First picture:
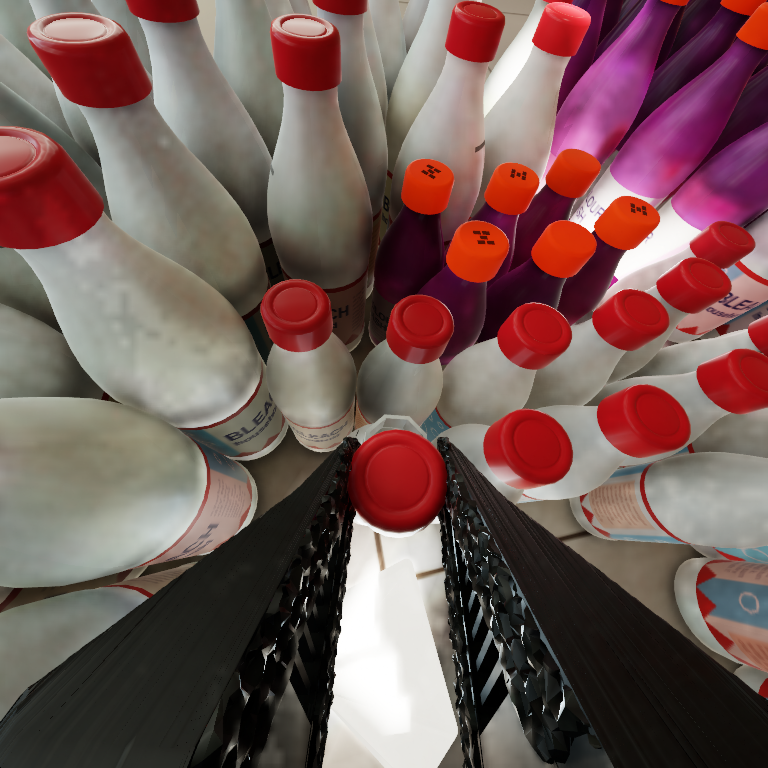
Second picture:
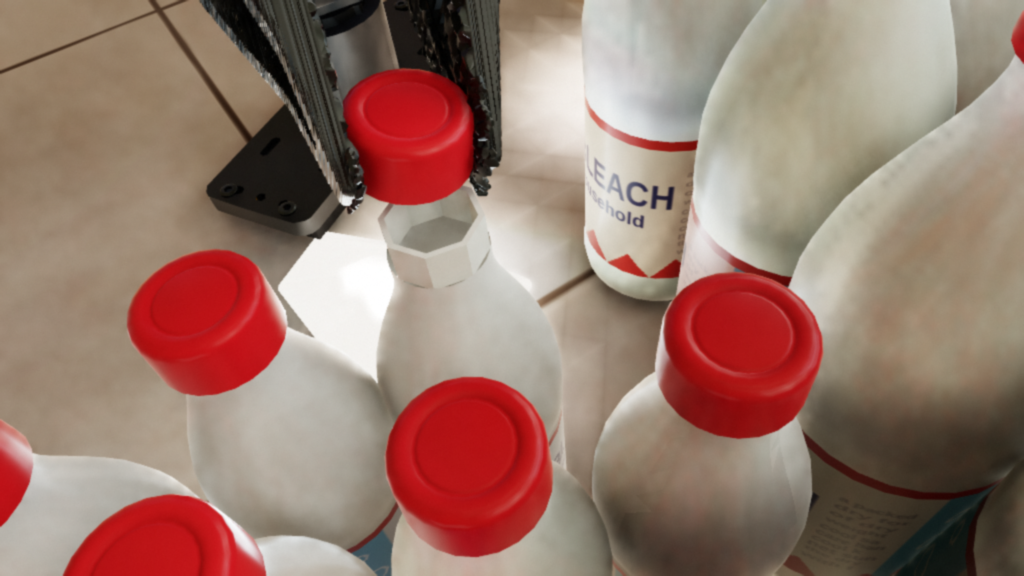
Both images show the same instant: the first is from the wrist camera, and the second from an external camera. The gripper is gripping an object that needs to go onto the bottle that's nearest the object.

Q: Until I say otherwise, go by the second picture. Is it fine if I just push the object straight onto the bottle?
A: Not yet. Tilt the object's top 9° to the left and 4° further from the camera, pivoting on its bottom. Move the object 1 mm to the right and 14 mm nearer to the camera. Then push it straight on.
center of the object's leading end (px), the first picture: x=397, y=486
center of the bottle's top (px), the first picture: x=396, y=445
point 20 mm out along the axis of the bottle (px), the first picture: x=406, y=429
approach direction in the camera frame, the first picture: [-0.11, 0.42, 0.90]
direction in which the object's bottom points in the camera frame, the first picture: [0.03, 0.50, 0.86]
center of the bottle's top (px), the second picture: x=430, y=216
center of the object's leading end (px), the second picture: x=409, y=157
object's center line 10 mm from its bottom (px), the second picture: x=407, y=123
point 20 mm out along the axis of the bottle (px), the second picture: x=413, y=148
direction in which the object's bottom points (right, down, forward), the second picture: [-0.08, 0.59, 0.81]
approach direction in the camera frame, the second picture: [0.09, 0.61, 0.79]
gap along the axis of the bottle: 6 mm
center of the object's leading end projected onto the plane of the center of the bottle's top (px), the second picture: x=414, y=175
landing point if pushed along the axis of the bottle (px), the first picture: x=394, y=488
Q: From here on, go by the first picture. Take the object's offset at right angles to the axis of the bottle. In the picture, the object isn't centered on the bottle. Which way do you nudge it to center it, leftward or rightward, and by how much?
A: Rightward, 1 mm
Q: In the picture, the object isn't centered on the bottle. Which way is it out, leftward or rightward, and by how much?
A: Leftward, 1 mm
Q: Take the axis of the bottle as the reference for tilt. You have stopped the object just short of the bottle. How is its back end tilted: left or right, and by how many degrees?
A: Left, 8°
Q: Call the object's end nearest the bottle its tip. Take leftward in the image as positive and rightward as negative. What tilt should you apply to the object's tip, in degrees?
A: 8°
